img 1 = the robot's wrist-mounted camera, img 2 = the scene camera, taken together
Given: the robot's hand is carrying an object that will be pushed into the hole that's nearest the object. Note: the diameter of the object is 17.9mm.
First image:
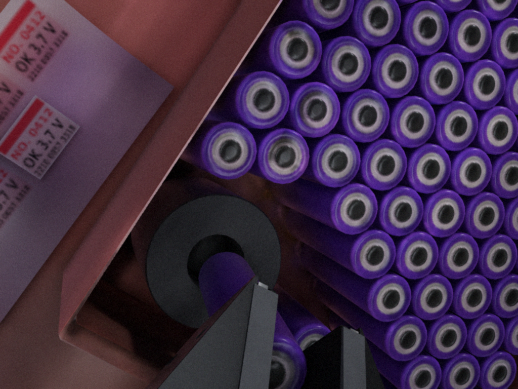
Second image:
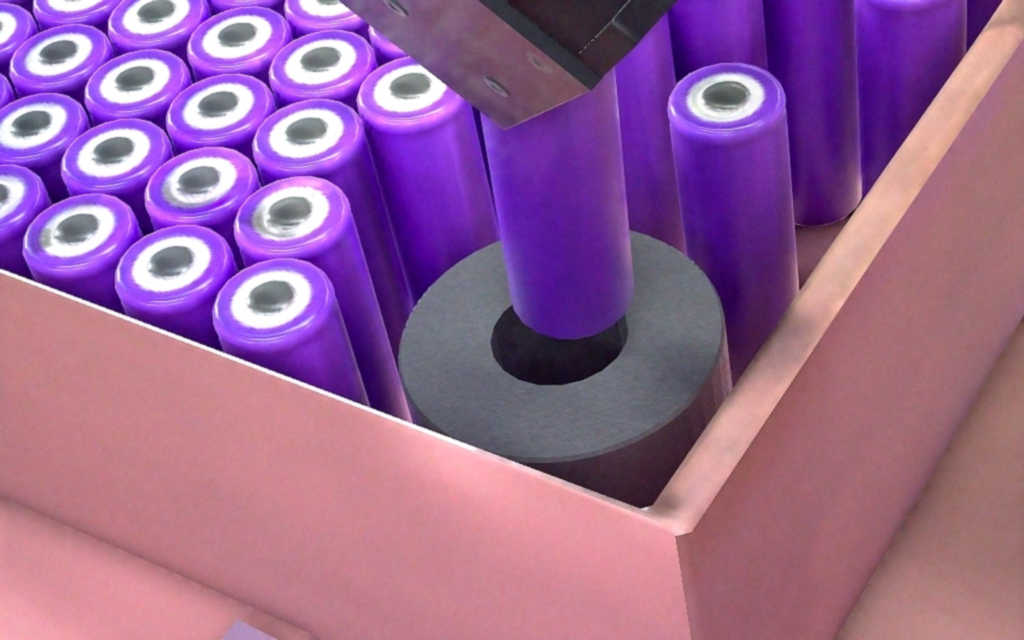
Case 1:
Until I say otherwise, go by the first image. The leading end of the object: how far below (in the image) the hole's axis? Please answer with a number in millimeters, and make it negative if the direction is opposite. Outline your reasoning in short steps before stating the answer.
Leading end at (224, 276), hole at (216, 263)
Gap along the axis ≈ 6.3 mm
Pushed straight in, it lands at (220, 271)
Its miss has a component of 8.2 px down in the image
Scale that way ≈ 2.77 px/mm
Offset = 8.2 / 2.77 = 3.0 mm
Final answer: 3.0
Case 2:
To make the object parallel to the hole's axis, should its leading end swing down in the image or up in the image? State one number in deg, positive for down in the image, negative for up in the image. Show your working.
Leading end at (224, 276)
50 mm back along its center line: (256, 344)
If it were straight, that would be at (275, 334)
The difference has a component of 8.1 px down in the image
At about 3.76 px/mm, that's 8.1 / 3.76 = 2.2 mm
Its tail end leans asin(2.2 / 50) = 3° that way, so its leading end points up in the image
Final answer: 3
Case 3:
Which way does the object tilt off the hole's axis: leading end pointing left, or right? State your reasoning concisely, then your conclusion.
Leading end at (224, 276)
50 mm back along its center line: (256, 344)
If it were straight, that would be at (275, 334)
The difference has a component of 19.0 px left
At about 3.79 px/mm, that's 19.0 / 3.79 = 5.0 mm
Its tail end leans asin(5.0 / 50) = 6° that way, so its leading end points right
Final answer: right
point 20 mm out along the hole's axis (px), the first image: (231, 280)
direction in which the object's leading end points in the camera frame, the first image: [-0.22, -0.20, 0.96]
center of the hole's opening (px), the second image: (559, 334)
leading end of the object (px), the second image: (572, 295)
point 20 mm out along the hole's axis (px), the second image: (539, 235)
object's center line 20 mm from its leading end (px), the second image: (560, 202)
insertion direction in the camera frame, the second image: [0.16, 0.70, 0.70]
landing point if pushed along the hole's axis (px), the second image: (578, 325)
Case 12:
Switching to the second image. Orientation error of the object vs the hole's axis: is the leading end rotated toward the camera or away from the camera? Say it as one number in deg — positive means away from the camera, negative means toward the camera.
6
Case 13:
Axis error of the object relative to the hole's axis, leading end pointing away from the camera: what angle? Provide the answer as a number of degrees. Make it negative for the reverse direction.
6
